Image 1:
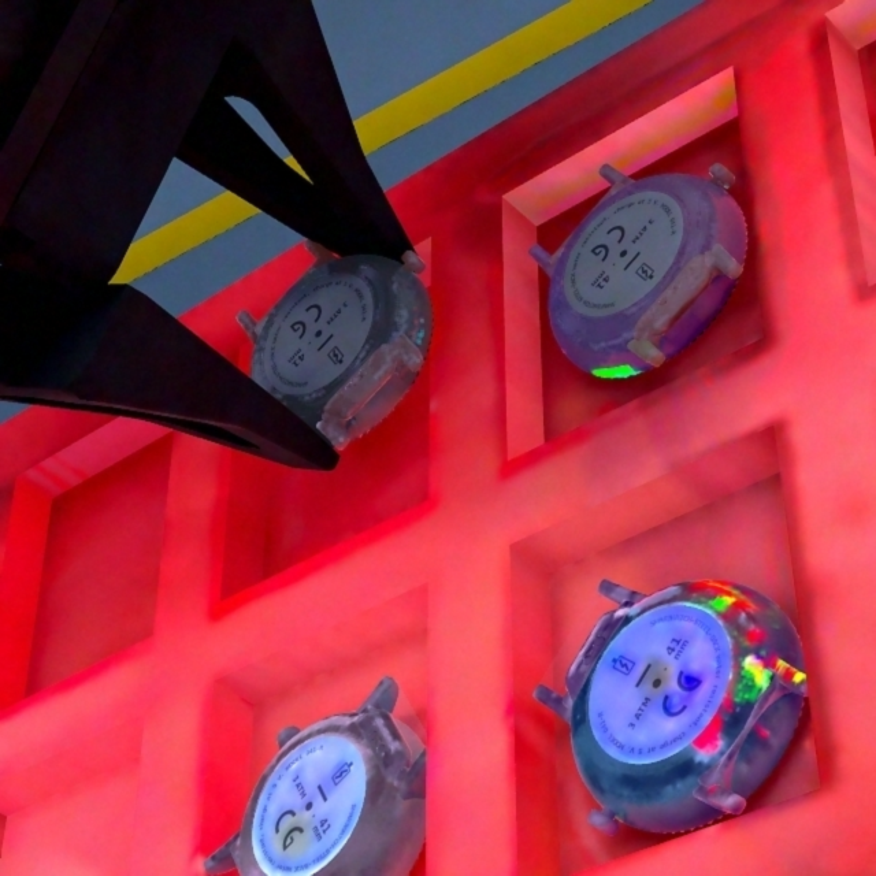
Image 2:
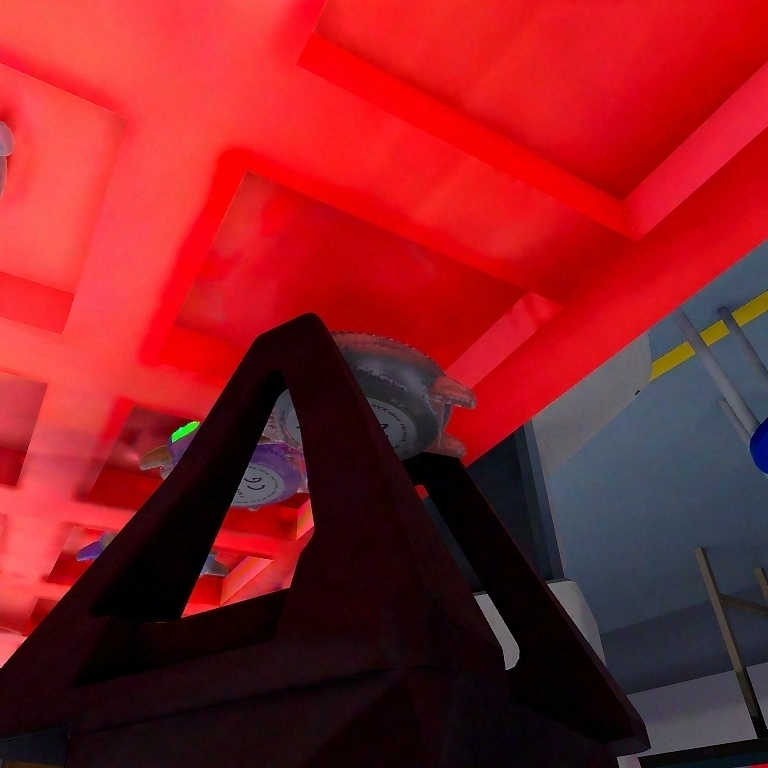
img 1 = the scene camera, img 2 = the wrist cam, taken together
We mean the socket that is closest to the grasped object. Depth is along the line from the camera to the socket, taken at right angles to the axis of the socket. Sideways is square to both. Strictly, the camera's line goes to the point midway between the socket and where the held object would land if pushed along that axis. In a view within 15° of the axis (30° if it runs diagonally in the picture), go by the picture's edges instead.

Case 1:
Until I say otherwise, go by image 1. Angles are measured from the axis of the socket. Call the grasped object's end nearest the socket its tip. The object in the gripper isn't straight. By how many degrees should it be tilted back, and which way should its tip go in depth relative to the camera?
6°, tip toward the camera
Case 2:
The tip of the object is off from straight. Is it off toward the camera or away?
away
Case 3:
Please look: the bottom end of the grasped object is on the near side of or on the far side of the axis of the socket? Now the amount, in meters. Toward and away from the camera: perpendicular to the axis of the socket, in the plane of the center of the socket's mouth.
0.002 m to the near side
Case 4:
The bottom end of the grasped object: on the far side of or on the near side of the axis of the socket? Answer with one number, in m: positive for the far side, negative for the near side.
-0.002
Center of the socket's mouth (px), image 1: (327, 417)
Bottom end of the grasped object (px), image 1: (351, 359)
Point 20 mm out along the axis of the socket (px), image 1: (259, 368)
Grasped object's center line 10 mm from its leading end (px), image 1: (321, 335)
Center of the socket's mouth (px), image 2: (352, 333)
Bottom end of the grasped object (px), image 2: (355, 387)
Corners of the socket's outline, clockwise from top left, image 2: (243, 165), (565, 305), (418, 435), (154, 360)
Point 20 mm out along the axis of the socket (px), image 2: (353, 412)
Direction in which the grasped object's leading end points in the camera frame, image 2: [0.07, -0.82, 0.57]
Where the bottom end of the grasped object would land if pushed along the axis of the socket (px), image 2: (355, 369)
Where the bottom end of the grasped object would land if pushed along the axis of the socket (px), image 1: (367, 371)
